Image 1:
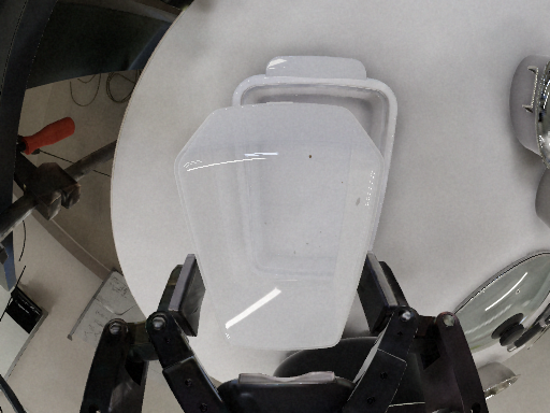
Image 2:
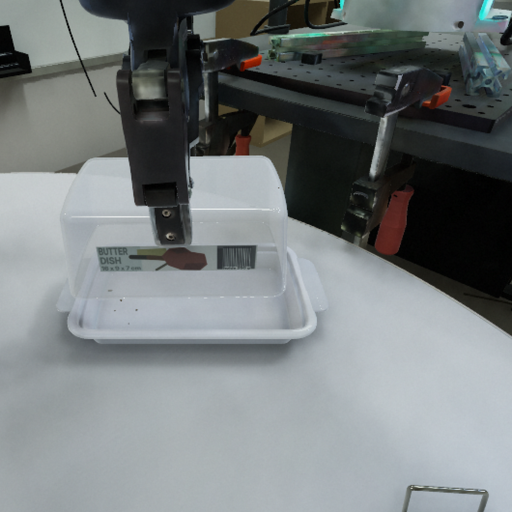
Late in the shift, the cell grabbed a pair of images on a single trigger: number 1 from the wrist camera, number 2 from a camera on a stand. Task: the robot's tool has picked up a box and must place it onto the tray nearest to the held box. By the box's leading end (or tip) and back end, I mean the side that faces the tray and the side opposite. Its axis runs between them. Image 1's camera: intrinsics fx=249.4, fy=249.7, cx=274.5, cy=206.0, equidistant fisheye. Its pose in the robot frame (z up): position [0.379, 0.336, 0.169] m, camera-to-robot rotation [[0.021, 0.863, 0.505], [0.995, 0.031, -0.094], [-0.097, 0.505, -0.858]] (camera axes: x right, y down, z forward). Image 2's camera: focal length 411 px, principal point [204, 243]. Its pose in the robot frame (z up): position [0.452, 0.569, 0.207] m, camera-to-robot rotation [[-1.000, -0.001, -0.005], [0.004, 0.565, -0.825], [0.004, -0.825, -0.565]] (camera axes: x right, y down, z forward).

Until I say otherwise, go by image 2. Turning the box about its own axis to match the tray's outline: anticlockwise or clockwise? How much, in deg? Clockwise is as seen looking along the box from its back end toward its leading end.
0°

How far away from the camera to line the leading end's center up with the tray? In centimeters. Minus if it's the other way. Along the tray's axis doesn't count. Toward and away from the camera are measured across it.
-2.05

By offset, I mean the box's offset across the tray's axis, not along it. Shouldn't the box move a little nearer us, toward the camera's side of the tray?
Yes
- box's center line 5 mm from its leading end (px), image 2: [179, 251]
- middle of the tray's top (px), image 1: [312, 198]
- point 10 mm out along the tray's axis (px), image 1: [313, 206]
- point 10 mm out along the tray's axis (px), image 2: [193, 270]
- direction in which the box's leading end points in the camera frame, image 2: [0.01, 0.79, 0.62]

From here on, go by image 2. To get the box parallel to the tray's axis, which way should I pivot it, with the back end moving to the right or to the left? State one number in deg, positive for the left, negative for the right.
-1

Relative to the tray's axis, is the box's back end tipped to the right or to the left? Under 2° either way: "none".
none

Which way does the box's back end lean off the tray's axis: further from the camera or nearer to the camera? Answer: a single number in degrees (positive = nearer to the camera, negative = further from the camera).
4

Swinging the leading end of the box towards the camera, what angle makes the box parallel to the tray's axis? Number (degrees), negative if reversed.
4
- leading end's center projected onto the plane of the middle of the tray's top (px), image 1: [282, 210]
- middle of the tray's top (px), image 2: [193, 281]
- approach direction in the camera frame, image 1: [0.10, -0.50, 0.86]
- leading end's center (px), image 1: [282, 216]
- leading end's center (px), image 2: [180, 256]
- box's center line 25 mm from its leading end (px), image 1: [281, 240]
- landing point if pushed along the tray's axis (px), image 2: [180, 264]

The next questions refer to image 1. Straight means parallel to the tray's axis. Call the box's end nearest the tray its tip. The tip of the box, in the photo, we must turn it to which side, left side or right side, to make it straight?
right
